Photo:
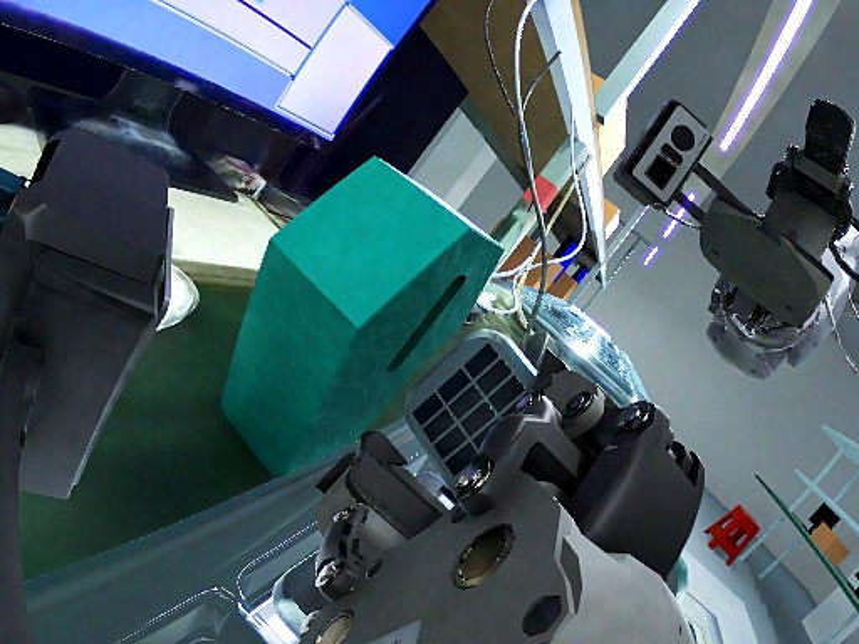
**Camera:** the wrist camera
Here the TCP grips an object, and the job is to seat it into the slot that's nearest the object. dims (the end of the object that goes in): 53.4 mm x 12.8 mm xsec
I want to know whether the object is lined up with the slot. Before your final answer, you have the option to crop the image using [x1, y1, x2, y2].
[300, 150, 580, 430]
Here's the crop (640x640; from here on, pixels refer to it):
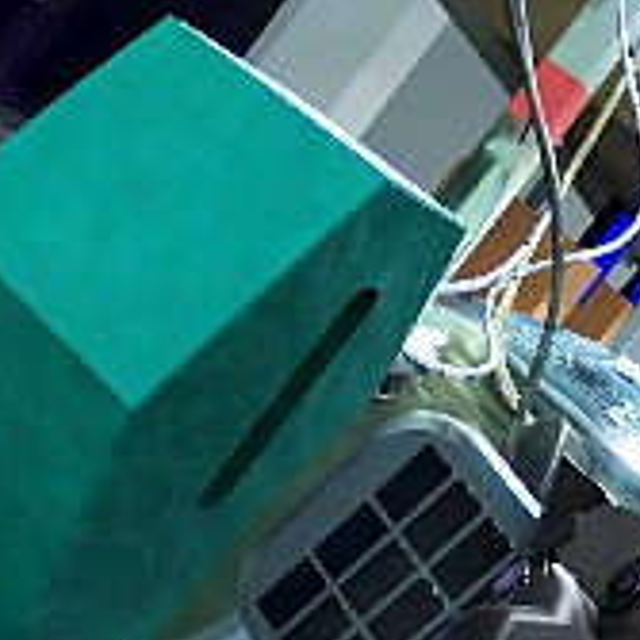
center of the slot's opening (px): (284, 404)
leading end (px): (326, 486)
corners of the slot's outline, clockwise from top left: (361, 285), (385, 291), (218, 507), (185, 515)
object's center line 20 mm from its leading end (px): (390, 574)
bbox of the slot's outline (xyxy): [185, 285, 385, 515]
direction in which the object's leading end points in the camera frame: [-0.52, -0.71, 0.48]
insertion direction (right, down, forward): [-0.71, -0.64, 0.29]
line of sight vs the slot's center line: 73°
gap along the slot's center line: 17.6 mm
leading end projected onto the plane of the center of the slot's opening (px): (257, 421)

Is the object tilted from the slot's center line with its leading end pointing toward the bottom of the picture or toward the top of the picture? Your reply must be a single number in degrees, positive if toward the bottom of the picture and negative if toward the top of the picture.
-10

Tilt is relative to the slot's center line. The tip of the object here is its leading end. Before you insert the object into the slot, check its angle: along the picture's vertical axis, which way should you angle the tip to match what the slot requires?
Down

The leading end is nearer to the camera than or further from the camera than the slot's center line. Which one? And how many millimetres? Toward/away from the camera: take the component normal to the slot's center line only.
Can't tell exactly from this view: probably between 11.0 mm nearer and 0.0 mm. I'd look again from closer, or from another side.

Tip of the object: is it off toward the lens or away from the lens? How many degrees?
Away from the lens, 12°

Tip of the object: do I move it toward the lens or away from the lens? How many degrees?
Toward the lens, 12°
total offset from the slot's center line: 7.8 mm
